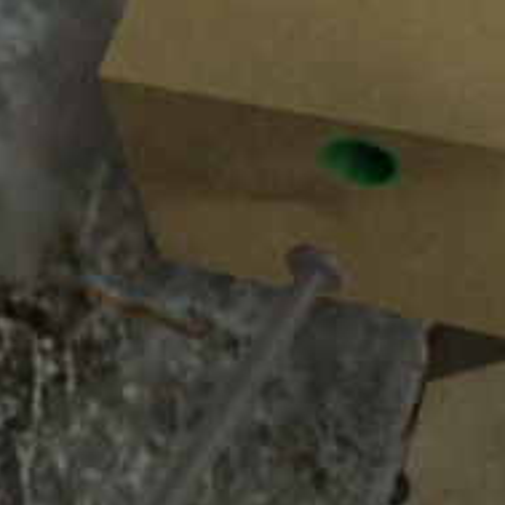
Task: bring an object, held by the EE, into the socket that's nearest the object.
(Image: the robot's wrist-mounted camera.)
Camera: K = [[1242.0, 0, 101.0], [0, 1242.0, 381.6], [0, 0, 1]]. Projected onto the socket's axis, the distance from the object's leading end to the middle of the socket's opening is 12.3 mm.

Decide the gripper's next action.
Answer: Swing the object's tail end 12° right, pivoting on its leading end. Move the object 0.6 mm right and 8.9 mm closer to the camera. Then guide it straight in.
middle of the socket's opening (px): [360, 162]
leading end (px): [322, 260]
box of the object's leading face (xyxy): [294, 239, 351, 280]
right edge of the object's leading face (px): [351, 275]
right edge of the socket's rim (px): [396, 173]
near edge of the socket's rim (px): [367, 143]
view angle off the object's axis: 62°
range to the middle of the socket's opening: 18.7 cm
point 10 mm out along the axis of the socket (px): [341, 220]
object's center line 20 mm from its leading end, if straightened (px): [281, 378]
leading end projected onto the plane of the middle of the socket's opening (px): [346, 191]
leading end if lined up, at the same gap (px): [336, 234]
